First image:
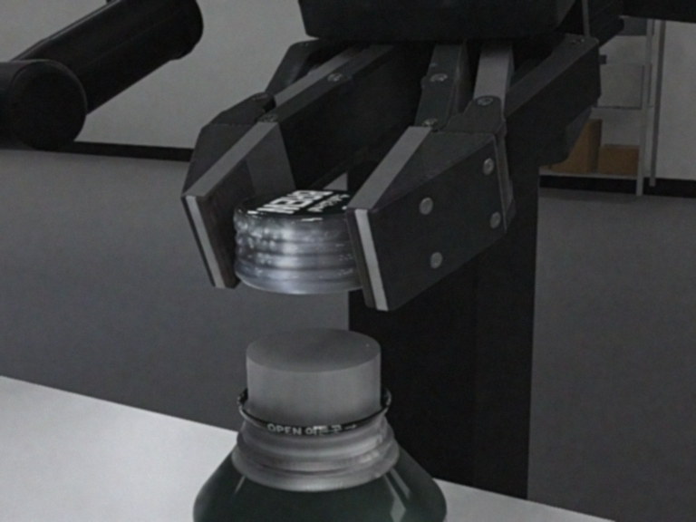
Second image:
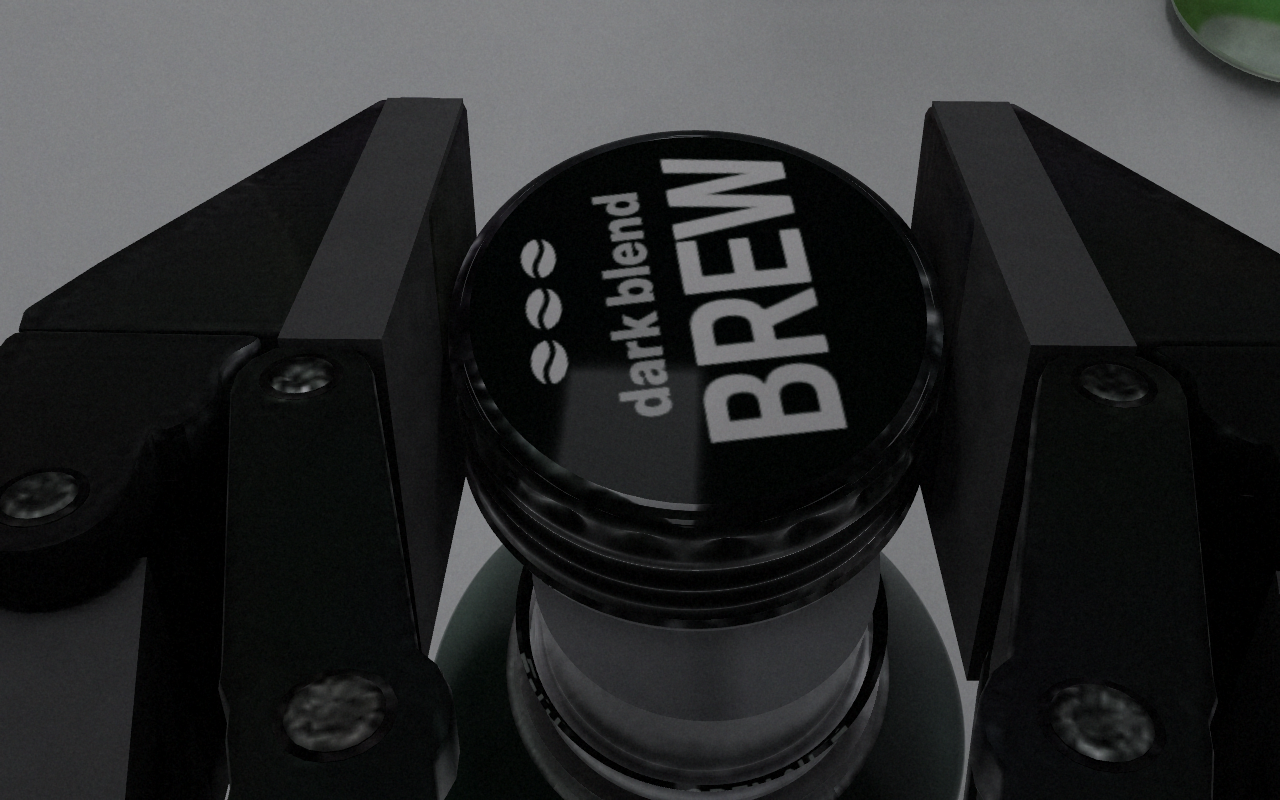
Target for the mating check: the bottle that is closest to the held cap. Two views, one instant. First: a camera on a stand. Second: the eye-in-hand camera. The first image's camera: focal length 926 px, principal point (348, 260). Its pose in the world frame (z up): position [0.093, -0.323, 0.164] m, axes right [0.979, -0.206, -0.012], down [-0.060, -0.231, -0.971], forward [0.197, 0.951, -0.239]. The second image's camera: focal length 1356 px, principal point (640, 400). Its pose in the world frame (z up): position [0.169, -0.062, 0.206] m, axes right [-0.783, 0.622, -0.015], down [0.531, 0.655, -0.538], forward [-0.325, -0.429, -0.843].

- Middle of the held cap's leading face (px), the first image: (314, 273)
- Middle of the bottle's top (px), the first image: (313, 348)
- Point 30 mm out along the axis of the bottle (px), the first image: (310, 231)
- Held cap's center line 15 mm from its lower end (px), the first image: (312, 213)
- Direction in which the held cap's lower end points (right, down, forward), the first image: [0.02, 0.97, 0.25]
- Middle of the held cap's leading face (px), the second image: (691, 429)
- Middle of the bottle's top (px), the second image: (705, 552)
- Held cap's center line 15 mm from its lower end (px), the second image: (695, 324)
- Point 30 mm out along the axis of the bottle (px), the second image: (715, 381)
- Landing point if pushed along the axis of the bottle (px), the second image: (688, 536)
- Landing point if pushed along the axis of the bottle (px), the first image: (315, 351)
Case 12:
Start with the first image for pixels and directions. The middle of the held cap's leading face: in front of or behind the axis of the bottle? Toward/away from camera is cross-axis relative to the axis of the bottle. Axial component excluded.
In front
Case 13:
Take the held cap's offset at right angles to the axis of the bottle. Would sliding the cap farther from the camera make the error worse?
No
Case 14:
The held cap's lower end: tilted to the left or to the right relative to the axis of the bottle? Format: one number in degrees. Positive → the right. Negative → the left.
0
